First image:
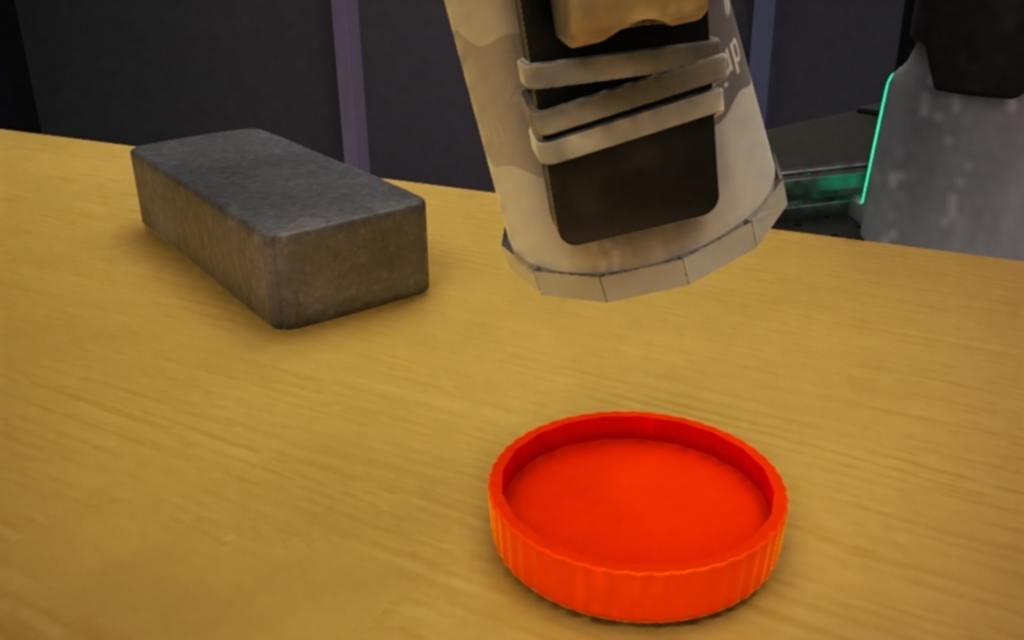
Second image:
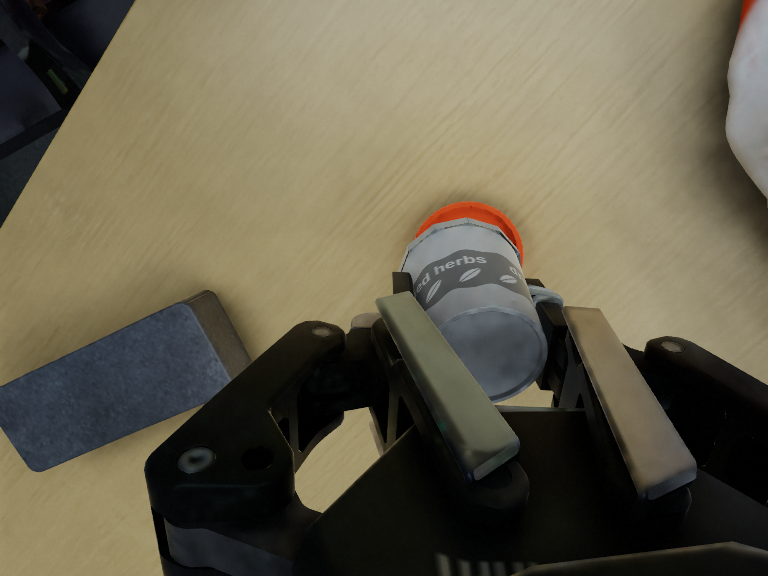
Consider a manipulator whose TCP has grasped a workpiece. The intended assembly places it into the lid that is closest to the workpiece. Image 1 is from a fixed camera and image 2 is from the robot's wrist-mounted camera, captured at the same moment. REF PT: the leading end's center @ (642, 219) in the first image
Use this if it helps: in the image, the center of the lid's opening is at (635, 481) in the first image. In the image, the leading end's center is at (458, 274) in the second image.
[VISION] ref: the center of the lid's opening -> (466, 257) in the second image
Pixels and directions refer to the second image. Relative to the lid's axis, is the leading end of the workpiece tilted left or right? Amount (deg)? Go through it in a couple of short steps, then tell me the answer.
Leading end at (458, 274)
30 mm back along its center line: (472, 320)
If it were straight, that would be at (463, 292)
The difference has a component of 11.2 px right
At about 3.19 px/mm, that's 11.2 / 3.19 = 3.5 mm
Its rear end leans asin(3.5 / 30) = 7° that way, so its leading end points left
=> left, 7°
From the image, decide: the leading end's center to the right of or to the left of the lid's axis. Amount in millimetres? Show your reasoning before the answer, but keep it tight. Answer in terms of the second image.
Leading end at (458, 274), lid at (466, 257)
Gap along the axis ≈ 45.7 mm
Pushed straight in, it lands at (454, 254)
Its miss has a component of 12.3 px left
Scale that way ≈ 2.19 px/mm
Offset = 12.3 / 2.19 = 5.6 mm
=> left, 5.6 mm
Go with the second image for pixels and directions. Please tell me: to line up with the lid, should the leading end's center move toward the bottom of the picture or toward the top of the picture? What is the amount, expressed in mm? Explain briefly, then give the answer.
Leading end at (458, 274), lid at (466, 257)
Gap along the axis ≈ 45.7 mm
Pushed straight in, it lands at (454, 254)
Its miss has a component of 2.8 px toward the top of the picture
Scale that way ≈ 2.14 px/mm
Offset = 2.8 / 2.14 = 1.3 mm
=> down, 1.3 mm
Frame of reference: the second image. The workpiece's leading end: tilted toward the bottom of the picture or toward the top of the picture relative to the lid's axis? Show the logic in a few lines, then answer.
Leading end at (458, 274)
30 mm back along its center line: (472, 320)
If it were straight, that would be at (463, 292)
The difference has a component of 29.4 px toward the bottom of the picture
At about 3.05 px/mm, that's 29.4 / 3.05 = 9.6 mm
Its rear end leans asin(9.6 / 30) = 19° that way, so its leading end points toward the top of the picture
=> up
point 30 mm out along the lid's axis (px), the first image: (642, 322)
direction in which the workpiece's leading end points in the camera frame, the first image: [0.30, 0.79, 0.53]
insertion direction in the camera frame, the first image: [0.01, 0.92, 0.39]
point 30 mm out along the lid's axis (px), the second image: (471, 269)
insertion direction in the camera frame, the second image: [0.10, -0.22, 0.97]
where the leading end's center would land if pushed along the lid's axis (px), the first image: (632, 463)
